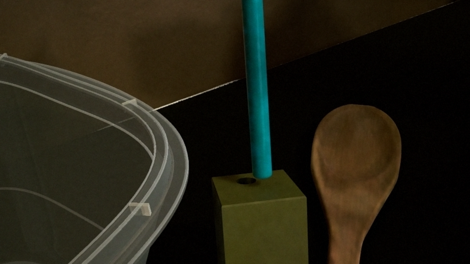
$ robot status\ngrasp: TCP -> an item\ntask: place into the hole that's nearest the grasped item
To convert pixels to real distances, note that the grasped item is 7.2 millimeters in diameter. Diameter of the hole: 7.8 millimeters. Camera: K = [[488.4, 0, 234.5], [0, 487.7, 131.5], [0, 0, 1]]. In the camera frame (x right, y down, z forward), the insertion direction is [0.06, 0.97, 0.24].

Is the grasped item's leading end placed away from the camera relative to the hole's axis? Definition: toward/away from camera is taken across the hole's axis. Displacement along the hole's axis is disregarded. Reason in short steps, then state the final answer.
Leading end at [262, 176], hole at [246, 180]
Gap along the axis ≈ 3.6 mm
Pushed straight in, it lands at [262, 185]
Its miss has a component of 5.9 px toward the camera
Scale that way ≈ 0.9 px/mm
Offset = 5.9 / 0.9 = 6.6 mm
Answer: no
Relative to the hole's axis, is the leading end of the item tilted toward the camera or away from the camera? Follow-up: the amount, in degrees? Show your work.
If it were straight, the item would be seen about 71° from end-on
It's seen about 70° from end-on
Its tail end leans 71 - 70 = 1° toward the camera, so its leading end points away from the camera
Answer: away, 1 degree
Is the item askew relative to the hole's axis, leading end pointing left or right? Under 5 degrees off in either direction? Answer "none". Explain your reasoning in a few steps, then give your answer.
Leading end at [262, 176]
50 mm back along its center line: [254, 39]
If it were straight, that would be at [255, 39]
The difference has a component of 1.4 px left
At about 2.91 px/mm, that's 1.4 / 2.91 = 0.5 mm
Its tail end leans asin(0.5 / 50) = 1° that way, so its leading end points right
Answer: none
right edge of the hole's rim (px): [256, 180]
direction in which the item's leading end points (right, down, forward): [0.07, 0.96, 0.26]
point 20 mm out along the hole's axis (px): [243, 130]
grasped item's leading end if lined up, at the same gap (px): [245, 171]
